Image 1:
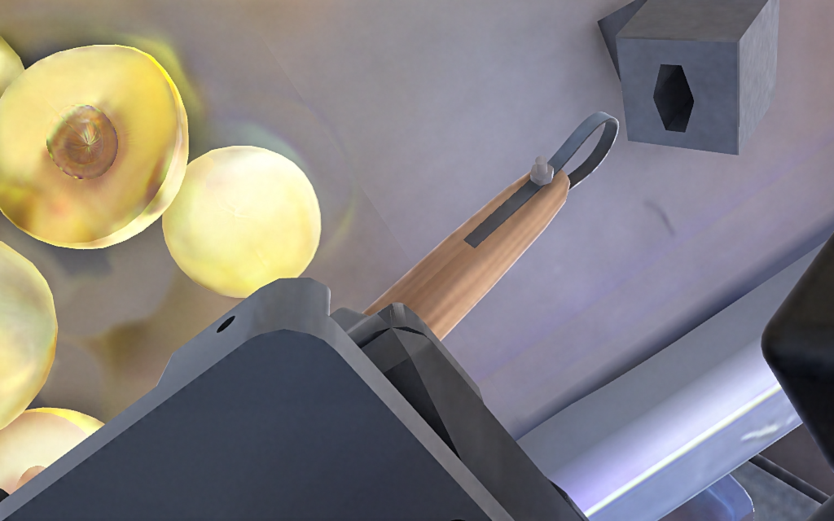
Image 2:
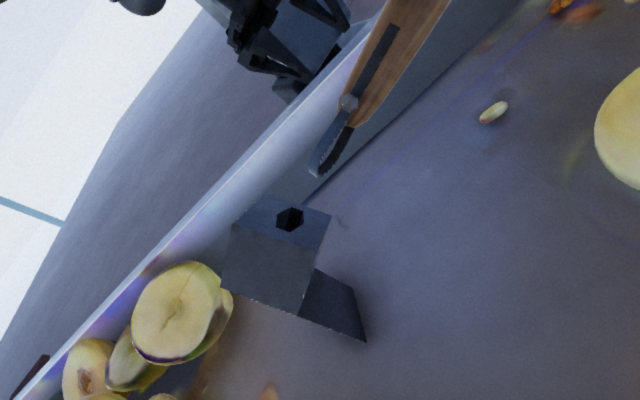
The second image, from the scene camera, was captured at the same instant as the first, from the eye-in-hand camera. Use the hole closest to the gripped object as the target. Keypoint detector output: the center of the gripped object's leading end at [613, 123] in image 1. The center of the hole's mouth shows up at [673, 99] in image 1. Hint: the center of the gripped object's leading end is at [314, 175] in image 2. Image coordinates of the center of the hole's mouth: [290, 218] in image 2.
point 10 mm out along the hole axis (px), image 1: [659, 117]
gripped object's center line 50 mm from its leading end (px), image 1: [493, 239]
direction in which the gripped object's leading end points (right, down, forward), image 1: [0.71, -0.67, 0.23]
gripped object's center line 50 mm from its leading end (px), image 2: [385, 55]
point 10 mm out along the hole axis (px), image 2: [295, 198]
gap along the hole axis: 26 mm
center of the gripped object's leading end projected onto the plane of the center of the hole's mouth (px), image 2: [299, 230]
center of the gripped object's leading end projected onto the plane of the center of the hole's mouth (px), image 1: [651, 75]
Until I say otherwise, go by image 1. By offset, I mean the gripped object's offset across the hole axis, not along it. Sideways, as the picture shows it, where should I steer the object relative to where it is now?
Further right
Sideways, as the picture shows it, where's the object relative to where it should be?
Too far left
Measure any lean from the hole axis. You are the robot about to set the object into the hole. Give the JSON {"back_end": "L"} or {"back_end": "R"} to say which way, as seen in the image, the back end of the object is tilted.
{"back_end": "L"}
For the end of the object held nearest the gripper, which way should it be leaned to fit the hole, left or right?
right
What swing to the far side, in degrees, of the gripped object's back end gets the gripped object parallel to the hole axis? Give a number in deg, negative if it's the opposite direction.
-14
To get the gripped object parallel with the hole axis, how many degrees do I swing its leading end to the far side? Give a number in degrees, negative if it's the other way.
14
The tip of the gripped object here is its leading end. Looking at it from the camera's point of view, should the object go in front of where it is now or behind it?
behind
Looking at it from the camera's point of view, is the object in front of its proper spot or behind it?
front
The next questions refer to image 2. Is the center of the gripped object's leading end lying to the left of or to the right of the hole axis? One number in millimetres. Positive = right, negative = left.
5
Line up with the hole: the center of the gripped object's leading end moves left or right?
left
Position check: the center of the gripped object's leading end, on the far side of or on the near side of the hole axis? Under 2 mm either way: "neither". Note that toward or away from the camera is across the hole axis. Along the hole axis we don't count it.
near side
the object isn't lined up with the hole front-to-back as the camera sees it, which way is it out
forward, toward the camera
